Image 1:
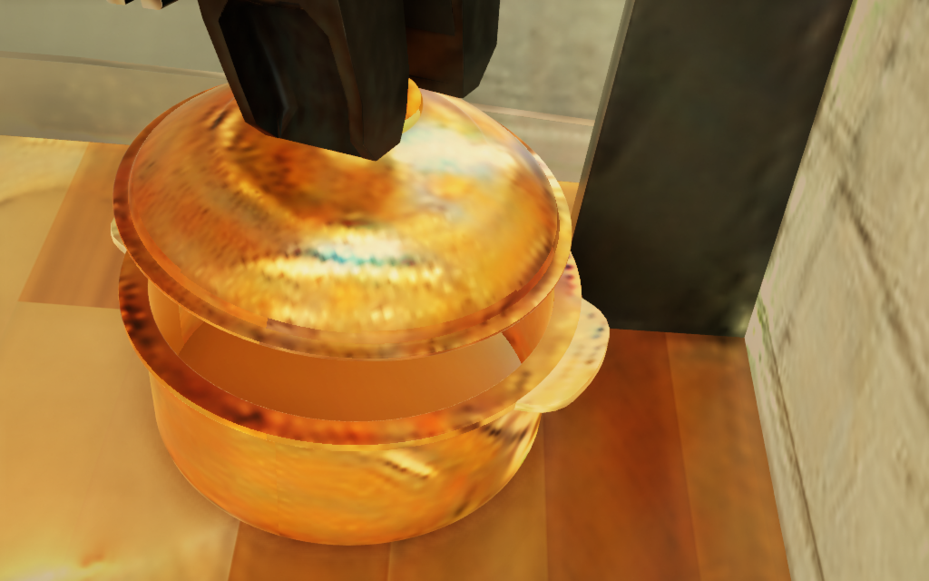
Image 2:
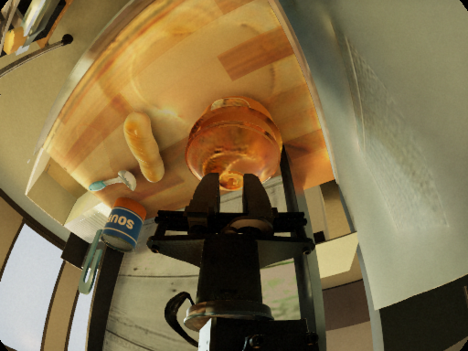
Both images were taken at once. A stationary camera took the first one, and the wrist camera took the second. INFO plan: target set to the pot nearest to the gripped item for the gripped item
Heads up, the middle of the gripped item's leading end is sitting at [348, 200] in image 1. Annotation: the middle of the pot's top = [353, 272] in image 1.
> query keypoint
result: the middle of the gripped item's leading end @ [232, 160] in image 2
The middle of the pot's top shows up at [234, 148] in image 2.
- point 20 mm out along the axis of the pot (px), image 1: [356, 190]
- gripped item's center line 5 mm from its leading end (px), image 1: [350, 178]
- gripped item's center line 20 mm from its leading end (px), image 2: [232, 178]
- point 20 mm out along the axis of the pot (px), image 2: [233, 162]
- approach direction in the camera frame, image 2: [0.04, -0.71, 0.70]
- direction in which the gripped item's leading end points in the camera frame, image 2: [0.01, -0.75, 0.66]
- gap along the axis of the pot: 18.1 mm
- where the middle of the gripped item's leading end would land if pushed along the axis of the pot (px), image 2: [233, 148]
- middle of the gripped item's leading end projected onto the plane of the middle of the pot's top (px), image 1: [346, 274]
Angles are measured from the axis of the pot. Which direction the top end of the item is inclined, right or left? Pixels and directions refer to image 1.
It is inclined to the right.
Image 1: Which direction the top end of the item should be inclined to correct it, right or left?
It should be inclined to the left.
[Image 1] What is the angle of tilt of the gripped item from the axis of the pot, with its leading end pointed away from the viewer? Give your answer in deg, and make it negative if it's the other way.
1
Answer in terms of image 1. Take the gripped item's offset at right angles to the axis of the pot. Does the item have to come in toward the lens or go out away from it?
out
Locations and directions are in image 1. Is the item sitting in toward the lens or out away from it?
in
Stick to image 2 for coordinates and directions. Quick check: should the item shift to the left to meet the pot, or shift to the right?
It should shift to the right.
